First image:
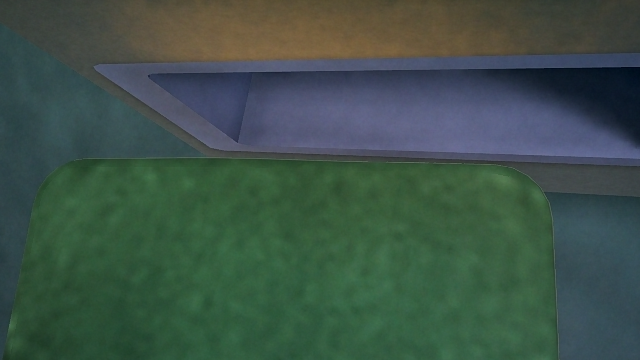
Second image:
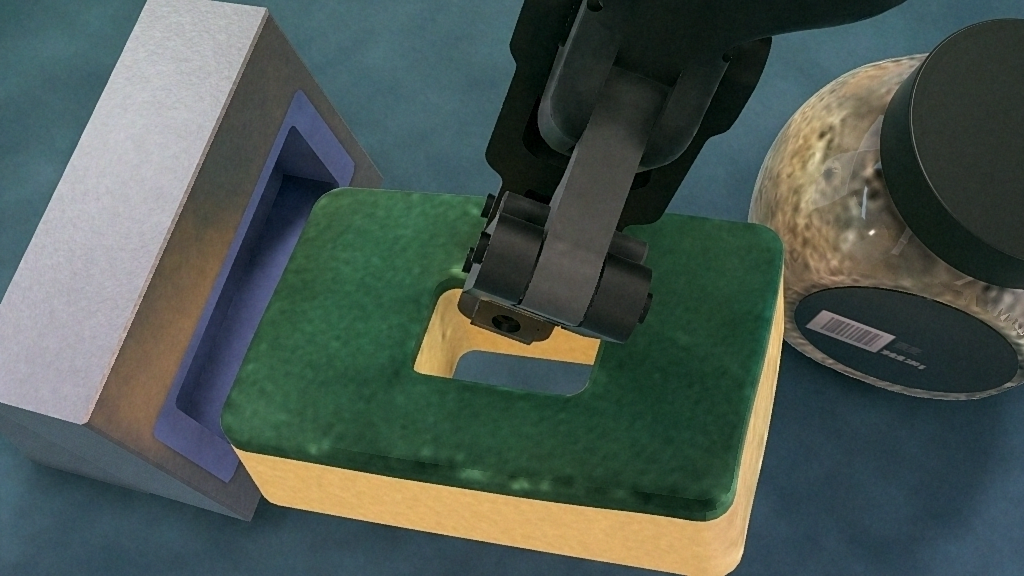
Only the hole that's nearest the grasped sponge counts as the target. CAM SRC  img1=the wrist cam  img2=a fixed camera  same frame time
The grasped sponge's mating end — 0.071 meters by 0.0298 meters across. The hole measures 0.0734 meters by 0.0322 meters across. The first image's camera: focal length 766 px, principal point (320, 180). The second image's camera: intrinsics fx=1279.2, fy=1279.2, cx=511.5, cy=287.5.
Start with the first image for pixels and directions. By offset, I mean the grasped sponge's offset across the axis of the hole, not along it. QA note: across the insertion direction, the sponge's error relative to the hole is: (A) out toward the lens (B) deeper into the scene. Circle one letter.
B
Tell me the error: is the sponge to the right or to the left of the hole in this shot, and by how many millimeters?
To the left, 12 millimeters
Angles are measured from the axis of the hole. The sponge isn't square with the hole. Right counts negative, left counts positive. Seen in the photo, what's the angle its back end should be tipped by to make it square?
5.6°
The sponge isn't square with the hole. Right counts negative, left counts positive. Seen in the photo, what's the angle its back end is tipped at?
-5.6°
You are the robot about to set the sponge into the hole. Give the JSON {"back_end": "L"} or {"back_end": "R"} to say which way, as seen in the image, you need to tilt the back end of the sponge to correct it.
{"back_end": "L"}
